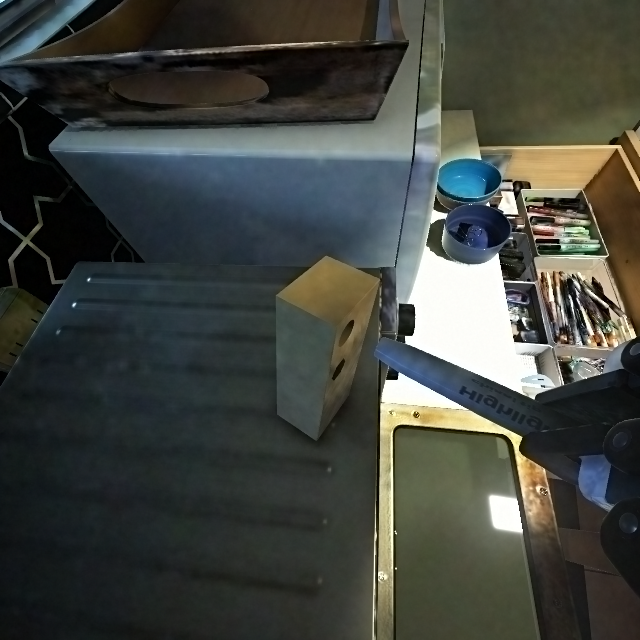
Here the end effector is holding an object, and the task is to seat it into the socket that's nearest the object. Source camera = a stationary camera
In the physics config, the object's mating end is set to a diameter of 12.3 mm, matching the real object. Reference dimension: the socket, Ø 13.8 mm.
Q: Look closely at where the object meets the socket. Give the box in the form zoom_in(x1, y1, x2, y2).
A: zoom_in(300, 260, 500, 460)
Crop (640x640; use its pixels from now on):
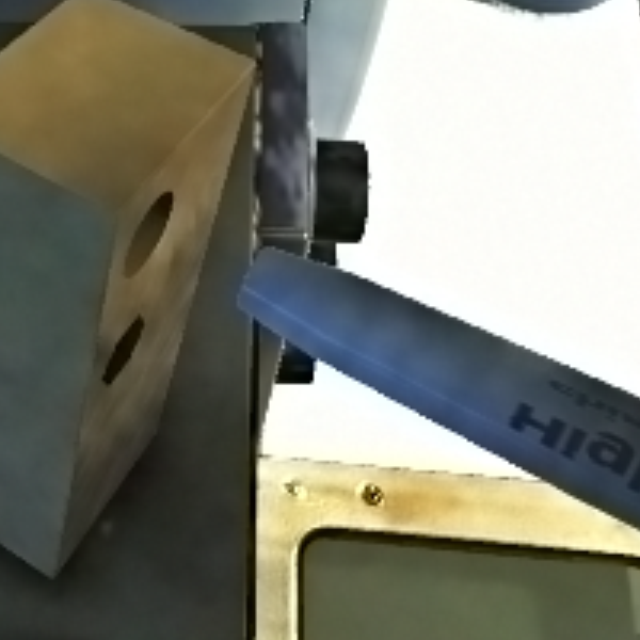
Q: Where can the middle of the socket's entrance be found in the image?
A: (148,234)
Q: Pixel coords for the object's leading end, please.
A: (251,276)
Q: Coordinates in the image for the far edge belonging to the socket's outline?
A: (159,240)
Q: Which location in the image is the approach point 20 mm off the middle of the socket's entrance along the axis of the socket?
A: (276,301)
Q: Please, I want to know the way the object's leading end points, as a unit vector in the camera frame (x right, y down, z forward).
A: [-0.83, -0.41, 0.37]
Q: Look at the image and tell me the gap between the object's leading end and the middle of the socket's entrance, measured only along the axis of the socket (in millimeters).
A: 16 mm
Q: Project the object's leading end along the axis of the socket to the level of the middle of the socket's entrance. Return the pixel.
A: (152,225)
